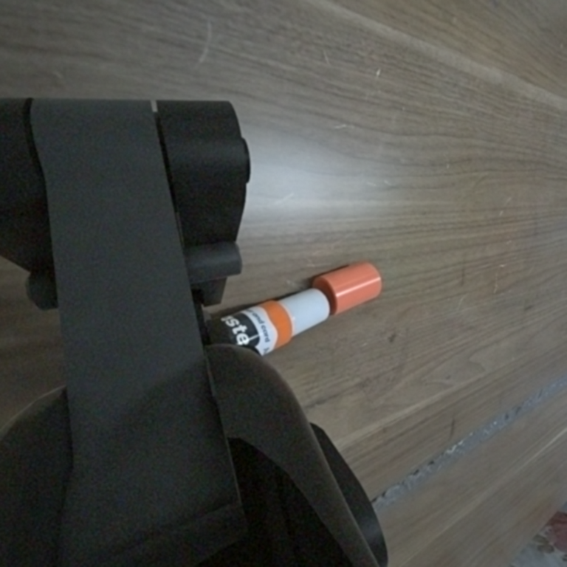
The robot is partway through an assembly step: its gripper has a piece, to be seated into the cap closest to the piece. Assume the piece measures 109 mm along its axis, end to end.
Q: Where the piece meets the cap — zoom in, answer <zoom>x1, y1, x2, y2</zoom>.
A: <zoom>150, 210, 350, 410</zoom>
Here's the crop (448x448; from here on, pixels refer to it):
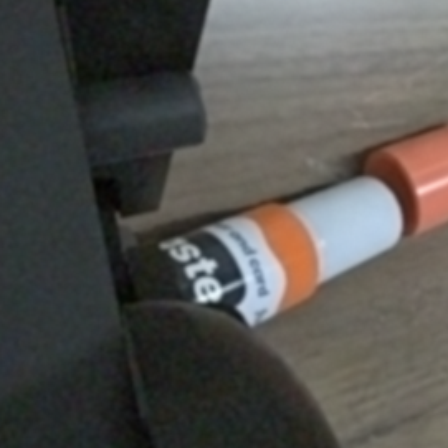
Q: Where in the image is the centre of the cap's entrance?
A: [390, 194]
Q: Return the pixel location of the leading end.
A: [372, 213]
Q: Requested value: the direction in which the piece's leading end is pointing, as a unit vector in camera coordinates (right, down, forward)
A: [0.73, -0.24, 0.64]
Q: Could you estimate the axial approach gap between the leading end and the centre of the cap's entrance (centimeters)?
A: 0.60 cm
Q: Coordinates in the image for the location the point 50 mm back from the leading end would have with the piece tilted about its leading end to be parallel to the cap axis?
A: [200, 281]
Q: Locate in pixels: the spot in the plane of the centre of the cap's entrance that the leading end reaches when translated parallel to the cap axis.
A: [390, 206]
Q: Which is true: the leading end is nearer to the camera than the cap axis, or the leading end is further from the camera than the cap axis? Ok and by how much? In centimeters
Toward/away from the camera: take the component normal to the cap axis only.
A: Further, 0.24 cm
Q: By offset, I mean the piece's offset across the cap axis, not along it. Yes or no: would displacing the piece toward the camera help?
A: Yes
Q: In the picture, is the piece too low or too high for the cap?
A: It's too low in the picture.
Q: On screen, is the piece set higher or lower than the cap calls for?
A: lower
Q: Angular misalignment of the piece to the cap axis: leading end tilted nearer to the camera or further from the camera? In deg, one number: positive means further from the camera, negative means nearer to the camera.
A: +16
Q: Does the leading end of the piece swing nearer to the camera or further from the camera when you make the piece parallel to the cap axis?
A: Nearer
